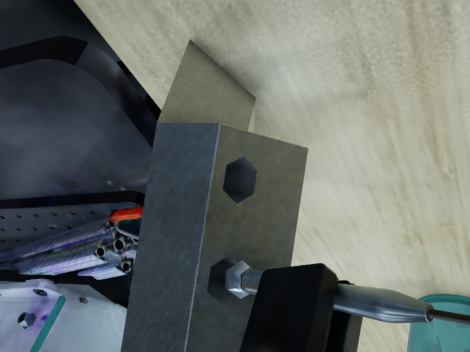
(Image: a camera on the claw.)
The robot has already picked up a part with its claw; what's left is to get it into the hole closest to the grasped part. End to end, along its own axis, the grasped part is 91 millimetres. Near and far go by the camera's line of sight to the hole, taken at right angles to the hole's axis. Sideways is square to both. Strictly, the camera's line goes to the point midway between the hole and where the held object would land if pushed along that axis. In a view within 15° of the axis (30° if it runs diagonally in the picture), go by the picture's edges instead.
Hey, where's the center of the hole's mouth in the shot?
(225,278)
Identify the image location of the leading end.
(234,278)
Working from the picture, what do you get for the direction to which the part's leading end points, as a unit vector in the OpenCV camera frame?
[-0.62, 0.06, 0.78]
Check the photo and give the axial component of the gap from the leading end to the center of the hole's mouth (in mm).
6.7 mm
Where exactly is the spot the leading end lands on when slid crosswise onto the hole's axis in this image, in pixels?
(238,283)
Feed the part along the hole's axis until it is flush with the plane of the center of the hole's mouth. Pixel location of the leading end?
(221,273)
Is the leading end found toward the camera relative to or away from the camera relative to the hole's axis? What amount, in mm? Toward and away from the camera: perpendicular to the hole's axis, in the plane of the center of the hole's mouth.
Toward, 2.6 mm
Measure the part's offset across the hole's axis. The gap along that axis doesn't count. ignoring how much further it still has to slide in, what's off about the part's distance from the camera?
it's too close
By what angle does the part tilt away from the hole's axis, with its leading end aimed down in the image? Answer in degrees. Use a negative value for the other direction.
6
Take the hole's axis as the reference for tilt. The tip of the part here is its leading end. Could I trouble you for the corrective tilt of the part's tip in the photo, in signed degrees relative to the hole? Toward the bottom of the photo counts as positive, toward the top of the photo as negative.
-6°
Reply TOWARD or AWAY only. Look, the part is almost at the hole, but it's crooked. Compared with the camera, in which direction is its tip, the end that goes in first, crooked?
AWAY
